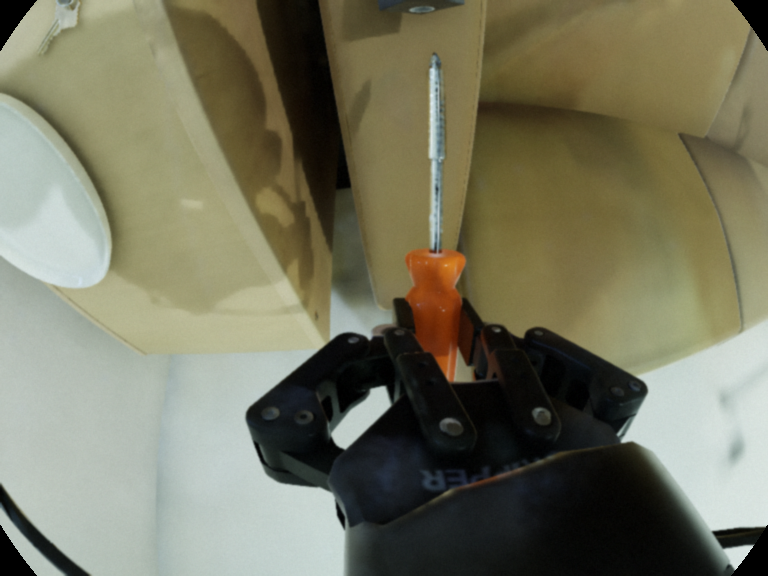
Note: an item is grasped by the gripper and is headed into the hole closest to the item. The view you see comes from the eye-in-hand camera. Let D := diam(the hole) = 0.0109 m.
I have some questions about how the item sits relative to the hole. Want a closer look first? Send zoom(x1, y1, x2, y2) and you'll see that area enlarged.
zoom(360, 0, 490, 130)
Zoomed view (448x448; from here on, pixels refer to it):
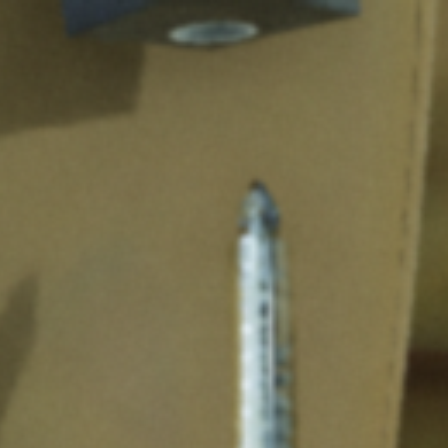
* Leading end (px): x=256, y=181
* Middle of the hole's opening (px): x=213, y=32
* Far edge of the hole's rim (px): x=214, y=40
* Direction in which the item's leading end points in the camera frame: [-0.01, -0.96, -0.29]
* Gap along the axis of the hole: 26.4 mm
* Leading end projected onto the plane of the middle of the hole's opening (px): x=238, y=19
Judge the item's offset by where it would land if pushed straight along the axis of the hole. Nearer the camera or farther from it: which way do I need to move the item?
Farther from it.
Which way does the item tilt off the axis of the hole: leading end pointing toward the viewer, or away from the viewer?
Away
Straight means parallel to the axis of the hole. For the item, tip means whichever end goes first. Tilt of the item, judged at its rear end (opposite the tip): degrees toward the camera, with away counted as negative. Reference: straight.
20°
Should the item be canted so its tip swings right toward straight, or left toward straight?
Left
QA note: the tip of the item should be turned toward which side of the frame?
Left
